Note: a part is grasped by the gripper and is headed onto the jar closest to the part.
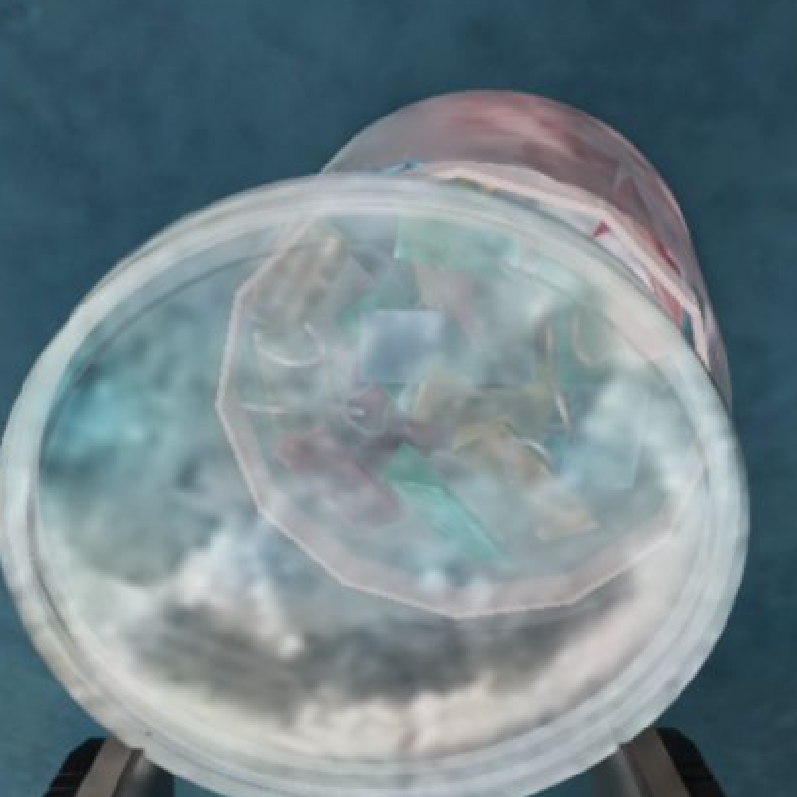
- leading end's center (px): [373, 517]
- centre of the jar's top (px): [457, 420]
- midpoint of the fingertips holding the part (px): [382, 748]
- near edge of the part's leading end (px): [455, 179]
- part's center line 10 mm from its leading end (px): [371, 558]
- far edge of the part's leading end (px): [314, 759]
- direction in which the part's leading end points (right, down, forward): [0.01, -0.48, 0.88]
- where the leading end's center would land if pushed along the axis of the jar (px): [415, 386]
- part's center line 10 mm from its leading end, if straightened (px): [360, 558]
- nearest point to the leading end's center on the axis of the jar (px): [427, 558]

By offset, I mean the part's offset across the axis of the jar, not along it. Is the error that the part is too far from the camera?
No

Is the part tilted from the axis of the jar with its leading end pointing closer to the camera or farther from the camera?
farther

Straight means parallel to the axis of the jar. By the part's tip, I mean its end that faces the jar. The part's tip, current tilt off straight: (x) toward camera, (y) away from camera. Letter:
y

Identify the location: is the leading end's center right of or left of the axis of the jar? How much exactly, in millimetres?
left, 9 mm

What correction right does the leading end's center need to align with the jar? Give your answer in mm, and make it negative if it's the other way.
9
